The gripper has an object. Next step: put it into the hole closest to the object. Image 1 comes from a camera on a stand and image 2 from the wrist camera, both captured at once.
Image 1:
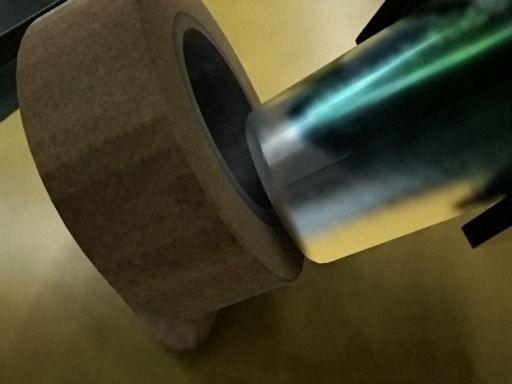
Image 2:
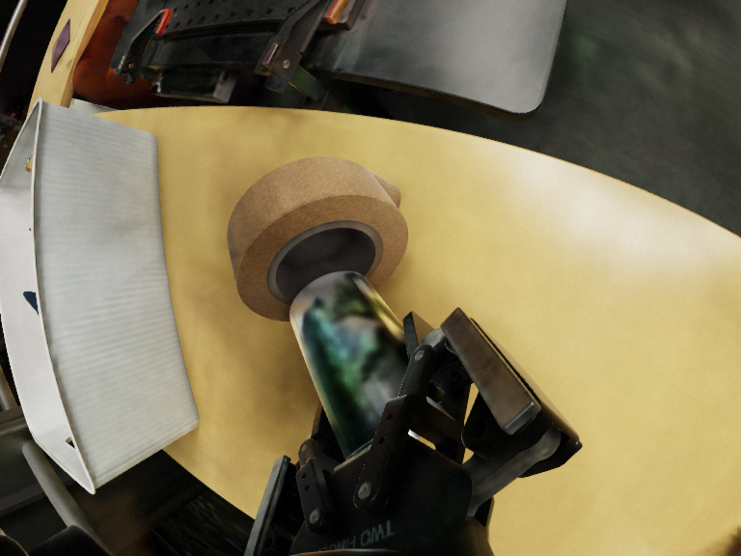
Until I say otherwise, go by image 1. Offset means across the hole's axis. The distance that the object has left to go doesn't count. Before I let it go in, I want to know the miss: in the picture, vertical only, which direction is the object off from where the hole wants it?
Down
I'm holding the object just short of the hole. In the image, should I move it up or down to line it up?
up
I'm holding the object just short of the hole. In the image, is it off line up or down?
down
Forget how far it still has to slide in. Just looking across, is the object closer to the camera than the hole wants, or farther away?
farther away
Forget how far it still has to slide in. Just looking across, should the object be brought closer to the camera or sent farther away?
closer
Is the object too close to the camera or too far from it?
Too far
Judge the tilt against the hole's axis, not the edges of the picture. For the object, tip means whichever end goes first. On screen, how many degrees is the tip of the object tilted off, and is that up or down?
2.7°, down
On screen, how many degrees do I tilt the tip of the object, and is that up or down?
2.7°, up
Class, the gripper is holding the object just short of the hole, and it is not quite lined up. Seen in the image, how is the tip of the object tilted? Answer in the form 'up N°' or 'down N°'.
down 2.7°
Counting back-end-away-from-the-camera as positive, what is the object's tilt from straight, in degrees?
3.1 degrees
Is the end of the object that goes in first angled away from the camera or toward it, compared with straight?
toward
